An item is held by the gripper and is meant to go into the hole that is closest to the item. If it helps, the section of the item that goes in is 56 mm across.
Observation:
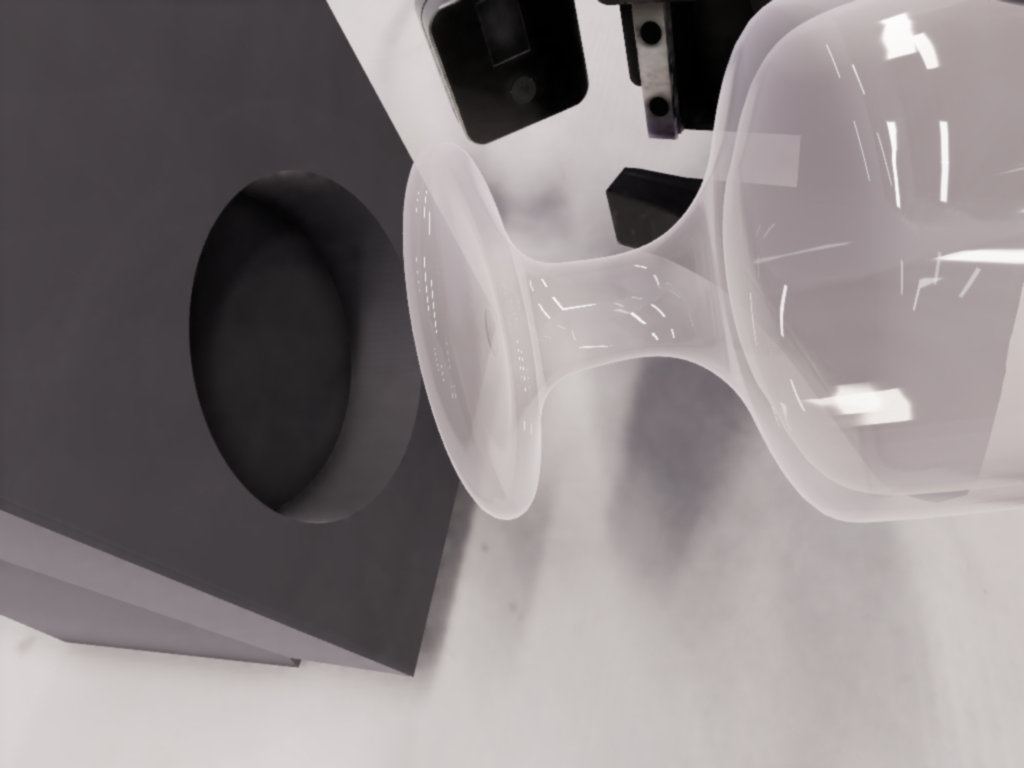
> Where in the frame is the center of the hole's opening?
(335, 348)
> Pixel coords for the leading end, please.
(472, 335)
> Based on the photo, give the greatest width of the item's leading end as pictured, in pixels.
379
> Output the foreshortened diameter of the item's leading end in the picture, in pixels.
99
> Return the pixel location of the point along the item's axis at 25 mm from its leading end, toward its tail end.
(636, 304)
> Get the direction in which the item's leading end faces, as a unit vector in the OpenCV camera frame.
[-0.97, 0.16, 0.20]
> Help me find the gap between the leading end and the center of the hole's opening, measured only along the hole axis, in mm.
25.7
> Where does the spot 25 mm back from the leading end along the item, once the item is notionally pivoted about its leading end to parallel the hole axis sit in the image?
(636, 323)
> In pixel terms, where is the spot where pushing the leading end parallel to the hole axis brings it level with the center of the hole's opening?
(334, 346)
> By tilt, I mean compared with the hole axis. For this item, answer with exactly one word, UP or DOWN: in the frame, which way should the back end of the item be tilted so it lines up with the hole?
DOWN
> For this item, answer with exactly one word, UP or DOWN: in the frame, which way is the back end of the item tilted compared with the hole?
UP
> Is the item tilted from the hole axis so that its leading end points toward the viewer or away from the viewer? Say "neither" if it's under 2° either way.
Toward
